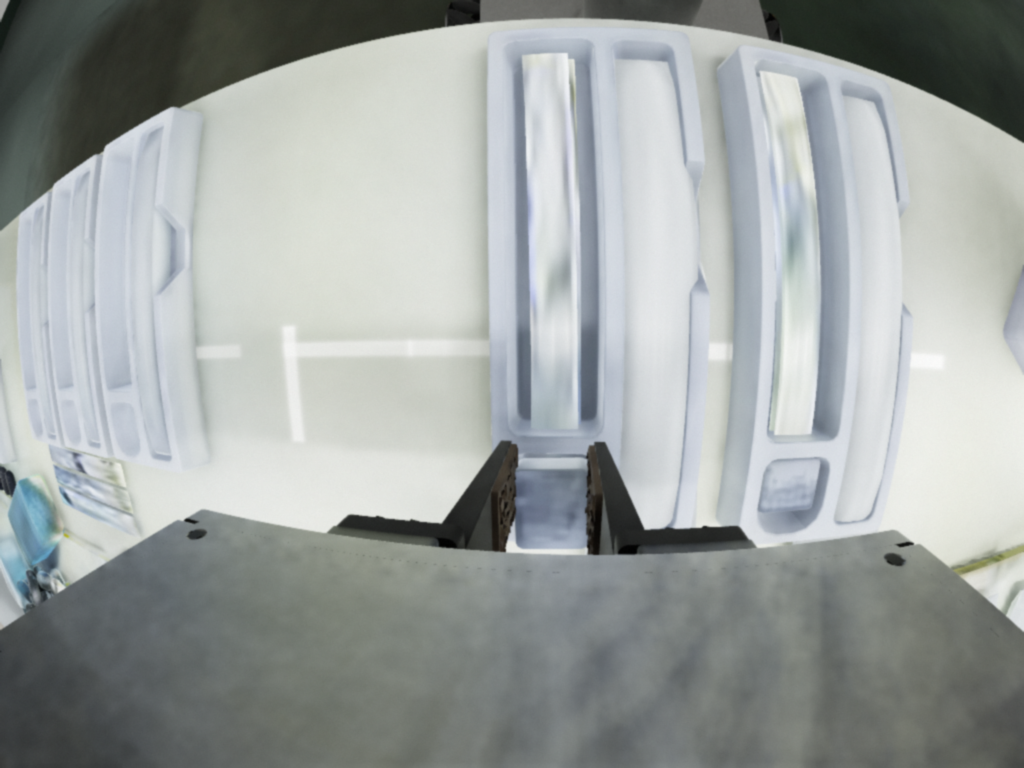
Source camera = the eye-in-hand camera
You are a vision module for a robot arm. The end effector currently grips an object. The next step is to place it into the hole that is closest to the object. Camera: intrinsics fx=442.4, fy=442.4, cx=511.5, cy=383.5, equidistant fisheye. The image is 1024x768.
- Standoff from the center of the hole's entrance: 18 mm
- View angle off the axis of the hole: 24°
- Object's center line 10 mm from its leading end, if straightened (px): (552,506)
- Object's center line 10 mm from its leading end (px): (552,504)
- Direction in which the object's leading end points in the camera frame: [0.13, -0.10, 0.99]

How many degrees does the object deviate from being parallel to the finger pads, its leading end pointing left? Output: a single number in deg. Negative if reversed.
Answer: 0
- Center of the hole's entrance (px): (553,492)

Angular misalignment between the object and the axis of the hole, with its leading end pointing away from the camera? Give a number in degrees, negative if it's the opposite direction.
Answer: 4

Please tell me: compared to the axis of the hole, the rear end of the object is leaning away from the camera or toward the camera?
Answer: Toward
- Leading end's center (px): (553,495)
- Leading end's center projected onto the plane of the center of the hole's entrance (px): (555,478)

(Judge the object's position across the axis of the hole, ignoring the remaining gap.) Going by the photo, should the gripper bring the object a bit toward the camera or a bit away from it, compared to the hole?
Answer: A bit away from the camera, 7 mm.

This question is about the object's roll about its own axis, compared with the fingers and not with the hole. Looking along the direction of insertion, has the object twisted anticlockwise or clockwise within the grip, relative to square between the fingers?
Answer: anticlockwise
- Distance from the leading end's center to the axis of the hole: 7 mm
